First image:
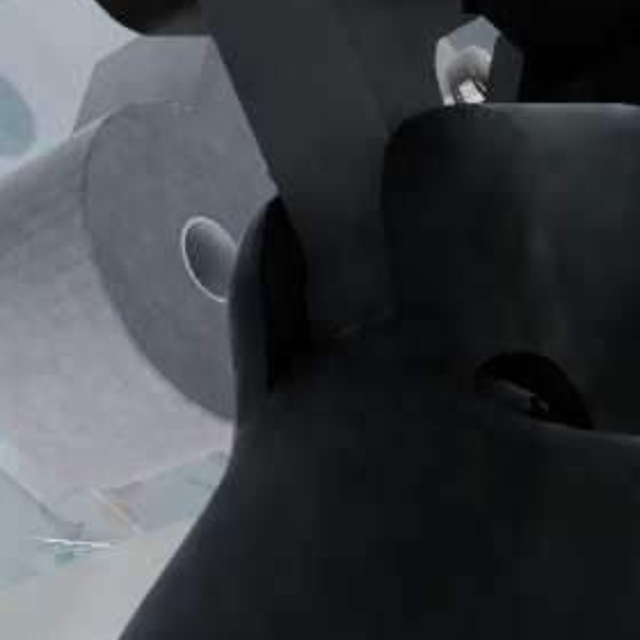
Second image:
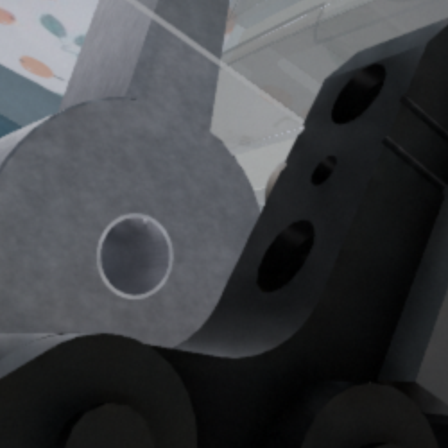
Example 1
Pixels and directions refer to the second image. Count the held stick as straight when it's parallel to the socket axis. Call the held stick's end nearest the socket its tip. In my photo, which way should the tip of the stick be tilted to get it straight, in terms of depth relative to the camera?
Away from the camera
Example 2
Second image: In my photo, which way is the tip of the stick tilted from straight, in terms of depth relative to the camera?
Toward the camera
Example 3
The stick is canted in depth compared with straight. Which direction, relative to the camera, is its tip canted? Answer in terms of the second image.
Toward the camera
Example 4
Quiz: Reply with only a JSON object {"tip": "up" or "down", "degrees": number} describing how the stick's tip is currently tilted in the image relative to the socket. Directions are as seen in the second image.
{"tip": "down", "degrees": 7}
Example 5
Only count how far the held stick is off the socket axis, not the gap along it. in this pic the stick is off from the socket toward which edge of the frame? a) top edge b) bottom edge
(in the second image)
a
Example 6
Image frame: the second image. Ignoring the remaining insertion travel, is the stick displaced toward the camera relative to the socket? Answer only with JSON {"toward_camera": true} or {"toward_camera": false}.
{"toward_camera": true}
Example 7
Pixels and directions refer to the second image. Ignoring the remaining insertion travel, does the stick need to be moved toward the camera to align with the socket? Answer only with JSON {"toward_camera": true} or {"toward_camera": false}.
{"toward_camera": false}
